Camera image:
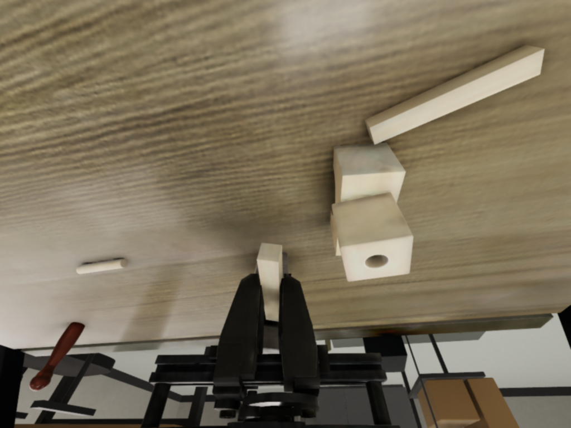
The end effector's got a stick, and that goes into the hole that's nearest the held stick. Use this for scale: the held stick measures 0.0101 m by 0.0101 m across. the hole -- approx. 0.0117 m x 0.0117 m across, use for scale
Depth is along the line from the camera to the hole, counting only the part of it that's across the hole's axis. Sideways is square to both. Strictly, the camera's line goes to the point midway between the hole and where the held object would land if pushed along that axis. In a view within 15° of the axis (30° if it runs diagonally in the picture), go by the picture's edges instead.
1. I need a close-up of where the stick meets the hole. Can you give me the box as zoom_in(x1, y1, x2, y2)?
zoom_in(240, 260, 340, 360)
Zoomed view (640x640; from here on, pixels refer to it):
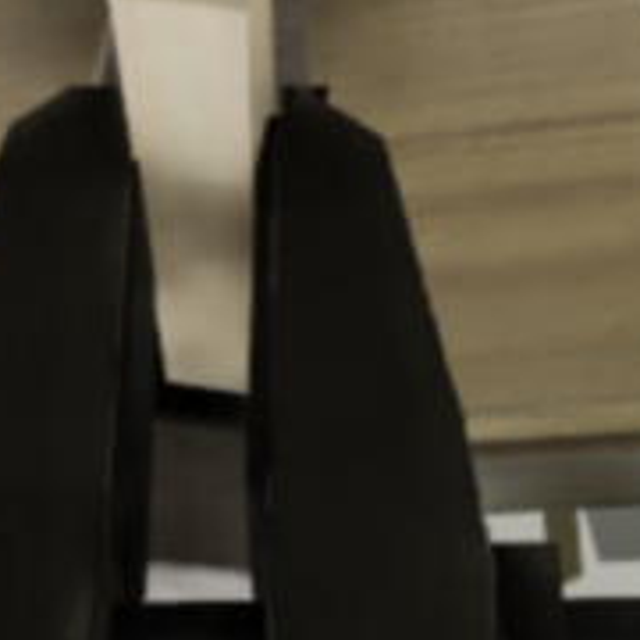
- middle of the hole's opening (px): x=190, y=357
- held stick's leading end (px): x=222, y=340
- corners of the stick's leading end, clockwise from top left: x=185, y=286, x=277, y=300, x=262, y=397, x=165, y=382
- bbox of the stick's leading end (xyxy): [165, 286, 277, 397]
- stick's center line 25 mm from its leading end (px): x=213, y=229
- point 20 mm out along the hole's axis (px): x=228, y=270
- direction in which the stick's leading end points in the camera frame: [0.00, 0.71, 0.70]
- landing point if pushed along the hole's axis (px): x=215, y=356
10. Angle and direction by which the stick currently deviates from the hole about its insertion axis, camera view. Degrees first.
7° clockwise
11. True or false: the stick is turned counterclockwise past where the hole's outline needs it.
False
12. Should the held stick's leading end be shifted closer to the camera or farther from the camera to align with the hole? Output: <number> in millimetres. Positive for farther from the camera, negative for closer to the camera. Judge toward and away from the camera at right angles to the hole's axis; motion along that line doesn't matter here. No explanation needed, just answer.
-1.5
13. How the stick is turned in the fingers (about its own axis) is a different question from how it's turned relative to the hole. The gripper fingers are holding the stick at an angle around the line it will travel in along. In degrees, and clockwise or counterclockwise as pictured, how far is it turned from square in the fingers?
9 degrees, clockwise
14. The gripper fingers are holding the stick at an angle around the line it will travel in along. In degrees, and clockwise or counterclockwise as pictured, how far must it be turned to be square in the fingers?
9 degrees, counterclockwise
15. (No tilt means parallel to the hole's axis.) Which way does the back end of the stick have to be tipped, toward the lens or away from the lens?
Away from the lens
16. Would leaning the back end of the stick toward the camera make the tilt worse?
Yes
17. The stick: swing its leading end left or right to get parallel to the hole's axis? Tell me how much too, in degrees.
12° left
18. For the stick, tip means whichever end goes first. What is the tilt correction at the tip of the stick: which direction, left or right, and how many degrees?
Left, 12°
